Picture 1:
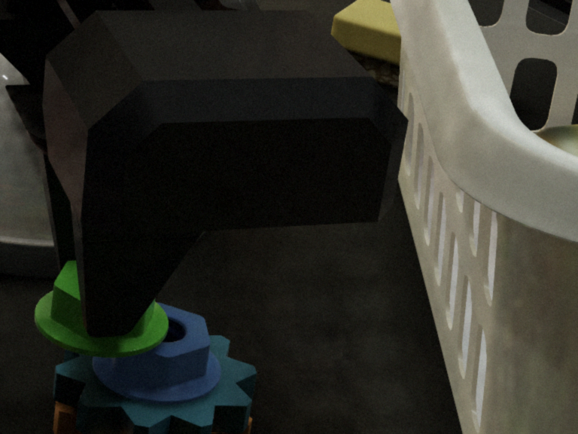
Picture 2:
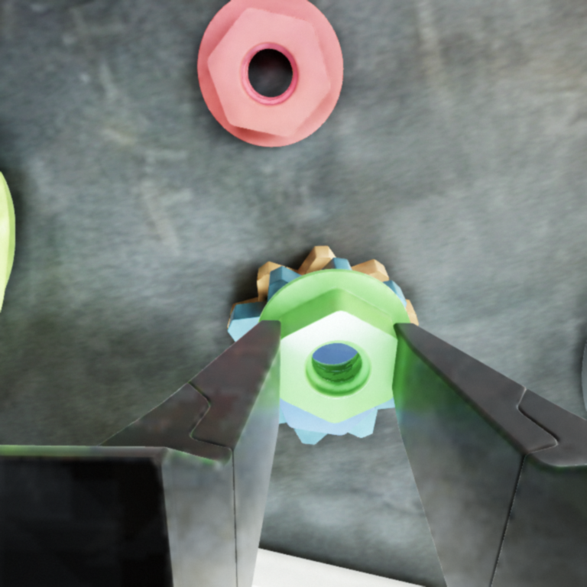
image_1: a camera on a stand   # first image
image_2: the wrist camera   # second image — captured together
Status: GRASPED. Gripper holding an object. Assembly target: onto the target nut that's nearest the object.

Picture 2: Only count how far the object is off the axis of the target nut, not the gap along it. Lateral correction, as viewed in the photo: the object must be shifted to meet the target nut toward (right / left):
Left

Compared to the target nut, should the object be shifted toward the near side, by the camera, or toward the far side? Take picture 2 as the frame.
Toward the far side, 16.1 mm.
